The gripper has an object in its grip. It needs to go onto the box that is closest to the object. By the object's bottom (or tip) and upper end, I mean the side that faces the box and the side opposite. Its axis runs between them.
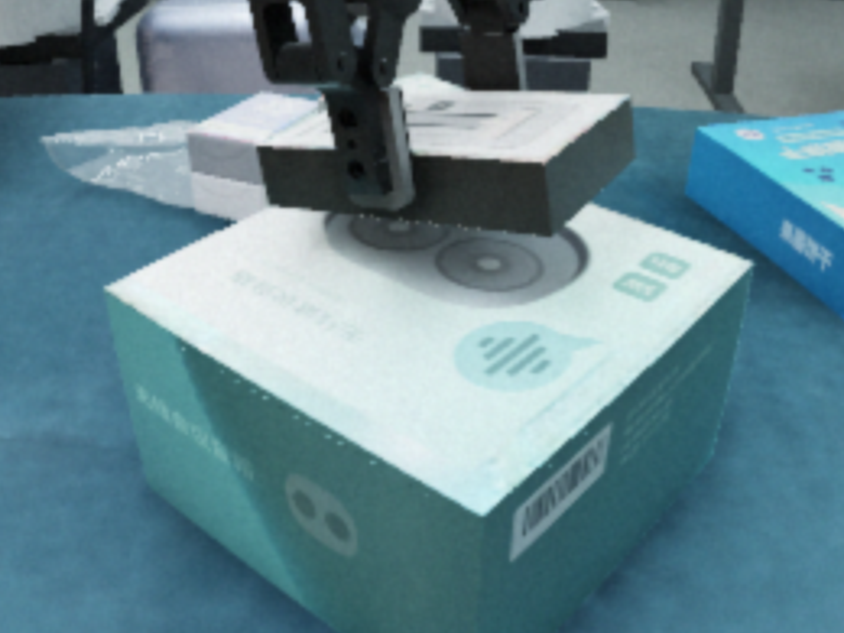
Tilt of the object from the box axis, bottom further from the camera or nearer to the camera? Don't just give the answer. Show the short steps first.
If it were straight, the object would be seen about 65° from end-on
It's seen about 71° from end-on
Its upper end leans 71 - 65 = 6° further from the camera, so its bottom points nearer to the camera
Final answer: Nearer
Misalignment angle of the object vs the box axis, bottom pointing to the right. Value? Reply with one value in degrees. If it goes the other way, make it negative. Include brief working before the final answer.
Bottom at (450, 182)
20 mm back along its center line: (442, 126)
If it were straight, that would be at (450, 128)
The difference has a component of 8.7 px to the left
At about 2.99 px/mm, that's 8.7 / 2.99 = 2.9 mm
Its upper end leans asin(2.9 / 20) = 8° that way, so its bottom points to the right
Final answer: +8
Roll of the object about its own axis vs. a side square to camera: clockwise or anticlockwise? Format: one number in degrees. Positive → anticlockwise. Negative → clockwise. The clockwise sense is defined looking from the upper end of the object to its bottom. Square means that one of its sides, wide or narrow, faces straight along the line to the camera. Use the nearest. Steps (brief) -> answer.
Across its bottom, its midline runs from (324, 173) to (599, 194)
Square to the camera, that would run from (291, 206) to (609, 161)
So it's rolled about 34° clockwise
Final answer: -34
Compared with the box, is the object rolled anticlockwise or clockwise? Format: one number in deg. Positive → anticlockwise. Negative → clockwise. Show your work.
Across its bottom, its midline runs from (324, 173) to (599, 194)
Matched to the box, that would run from (338, 166) to (588, 203)
So it's rolled about 8° anticlockwise
Final answer: +8
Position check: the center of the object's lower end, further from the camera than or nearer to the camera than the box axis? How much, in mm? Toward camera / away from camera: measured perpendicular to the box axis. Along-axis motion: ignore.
Further, 20.7 mm
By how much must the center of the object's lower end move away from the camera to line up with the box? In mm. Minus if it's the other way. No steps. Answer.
-20.7
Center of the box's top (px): (437, 272)
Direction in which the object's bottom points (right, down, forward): [0.14, 0.88, 0.45]
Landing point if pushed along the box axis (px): (449, 243)
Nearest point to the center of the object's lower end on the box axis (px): (438, 209)
